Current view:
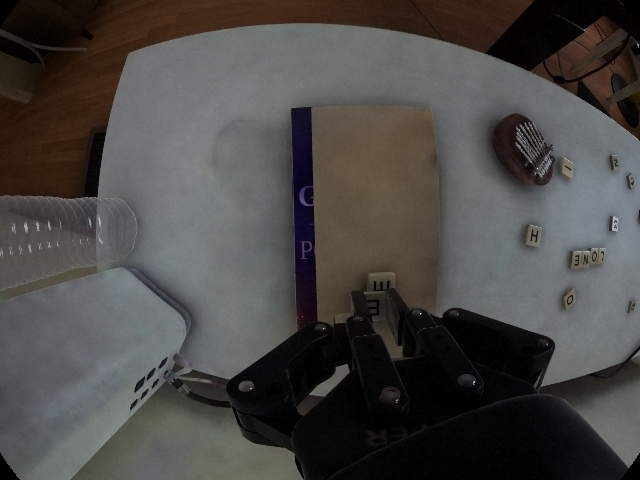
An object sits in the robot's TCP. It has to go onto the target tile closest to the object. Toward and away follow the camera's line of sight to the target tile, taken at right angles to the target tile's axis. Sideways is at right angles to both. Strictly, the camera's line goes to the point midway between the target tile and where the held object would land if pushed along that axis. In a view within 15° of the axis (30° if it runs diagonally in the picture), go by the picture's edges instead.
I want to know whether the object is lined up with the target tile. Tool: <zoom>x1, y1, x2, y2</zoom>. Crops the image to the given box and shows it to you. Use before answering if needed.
<zoom>320, 260, 420, 360</zoom>
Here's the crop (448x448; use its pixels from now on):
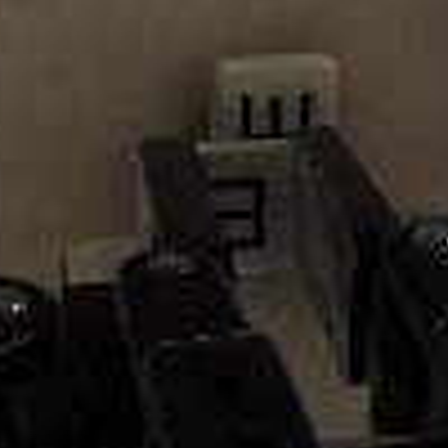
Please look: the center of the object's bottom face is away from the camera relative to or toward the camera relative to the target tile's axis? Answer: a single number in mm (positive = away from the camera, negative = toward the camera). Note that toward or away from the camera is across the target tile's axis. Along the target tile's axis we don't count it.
5.7
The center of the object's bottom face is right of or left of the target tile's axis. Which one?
left
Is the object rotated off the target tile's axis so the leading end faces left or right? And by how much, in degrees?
Unclear from this view: somewhere between 26° left and 3° right. A closer look or another angle would help.
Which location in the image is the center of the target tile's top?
(275, 121)
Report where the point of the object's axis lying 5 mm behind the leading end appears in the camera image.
(238, 213)
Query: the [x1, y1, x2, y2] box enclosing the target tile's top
[212, 57, 337, 182]
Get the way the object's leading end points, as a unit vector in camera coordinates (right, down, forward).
[0.01, -0.08, 1.00]
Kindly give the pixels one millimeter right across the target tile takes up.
6.5
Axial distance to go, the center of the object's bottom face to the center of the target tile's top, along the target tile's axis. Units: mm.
9.4 mm
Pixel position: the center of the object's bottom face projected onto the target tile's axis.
(284, 138)
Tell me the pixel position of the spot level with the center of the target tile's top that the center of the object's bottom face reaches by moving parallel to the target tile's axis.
(225, 182)
